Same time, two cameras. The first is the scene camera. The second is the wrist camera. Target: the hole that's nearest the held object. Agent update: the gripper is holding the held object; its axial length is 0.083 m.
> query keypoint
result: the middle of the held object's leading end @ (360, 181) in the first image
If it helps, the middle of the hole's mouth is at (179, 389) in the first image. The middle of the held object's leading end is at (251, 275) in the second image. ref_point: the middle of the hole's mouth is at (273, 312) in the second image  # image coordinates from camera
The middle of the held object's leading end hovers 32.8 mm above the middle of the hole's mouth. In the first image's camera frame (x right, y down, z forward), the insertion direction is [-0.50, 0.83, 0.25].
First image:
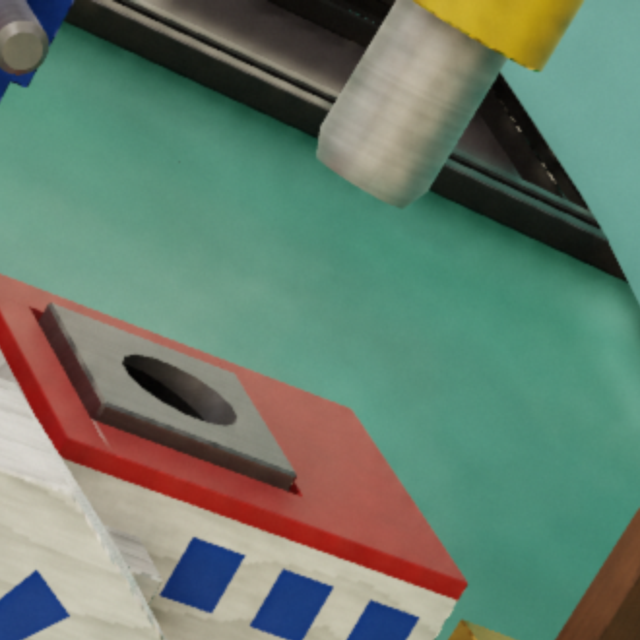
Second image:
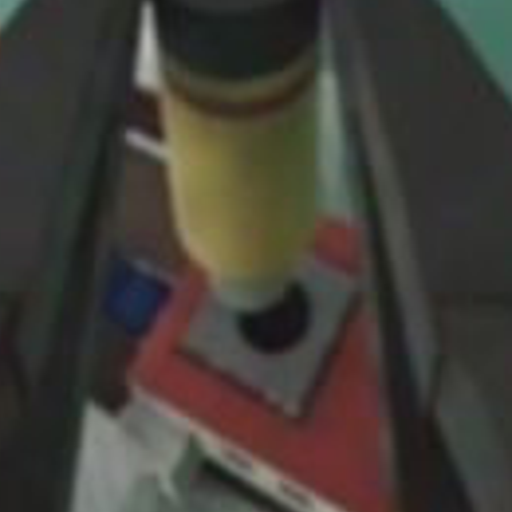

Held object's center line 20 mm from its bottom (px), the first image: (452, 29)
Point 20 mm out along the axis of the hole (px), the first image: (262, 244)
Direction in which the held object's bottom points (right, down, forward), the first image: [-0.52, 0.84, 0.13]
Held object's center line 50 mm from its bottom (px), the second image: (241, 98)
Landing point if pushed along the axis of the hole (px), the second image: (276, 352)
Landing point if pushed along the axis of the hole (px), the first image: (221, 423)

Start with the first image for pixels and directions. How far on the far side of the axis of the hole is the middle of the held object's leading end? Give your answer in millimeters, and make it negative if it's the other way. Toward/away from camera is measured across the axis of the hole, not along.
-3

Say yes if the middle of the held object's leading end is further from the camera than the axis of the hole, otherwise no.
No

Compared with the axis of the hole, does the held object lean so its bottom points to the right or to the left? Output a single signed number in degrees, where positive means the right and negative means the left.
-1

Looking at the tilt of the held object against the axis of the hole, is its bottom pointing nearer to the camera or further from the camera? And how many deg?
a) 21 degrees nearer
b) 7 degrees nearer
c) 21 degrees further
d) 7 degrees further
b

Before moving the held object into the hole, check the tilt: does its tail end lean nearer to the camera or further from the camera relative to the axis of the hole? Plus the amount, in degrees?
Further, 7 degrees

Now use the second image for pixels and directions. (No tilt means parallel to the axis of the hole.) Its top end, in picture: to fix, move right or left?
left
